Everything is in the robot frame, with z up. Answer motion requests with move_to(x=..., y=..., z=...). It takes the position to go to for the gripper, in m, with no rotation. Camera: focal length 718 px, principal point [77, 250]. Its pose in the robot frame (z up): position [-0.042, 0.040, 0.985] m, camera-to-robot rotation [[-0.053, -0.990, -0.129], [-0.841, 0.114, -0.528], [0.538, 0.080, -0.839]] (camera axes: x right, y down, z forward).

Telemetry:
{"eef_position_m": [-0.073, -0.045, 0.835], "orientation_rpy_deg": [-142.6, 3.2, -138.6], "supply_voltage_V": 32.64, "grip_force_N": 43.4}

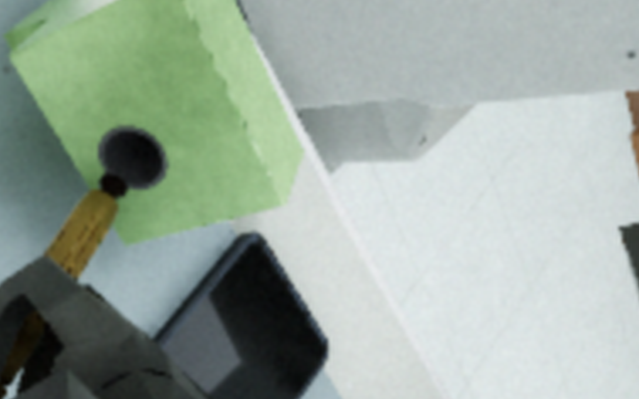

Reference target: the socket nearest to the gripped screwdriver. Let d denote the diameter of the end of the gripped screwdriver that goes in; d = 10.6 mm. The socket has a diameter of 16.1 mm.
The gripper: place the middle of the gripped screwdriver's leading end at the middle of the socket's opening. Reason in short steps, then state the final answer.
Now at [-0.073, -0.045, 0.835]
Move by [0.006, -0.001, 0.006]
x: -0.073 + 0.006 = -0.067
y: -0.045 - 0.001 = -0.046
z: 0.835 + 0.006 = 0.841
=> move_to(x=-0.067, y=-0.046, z=0.841)
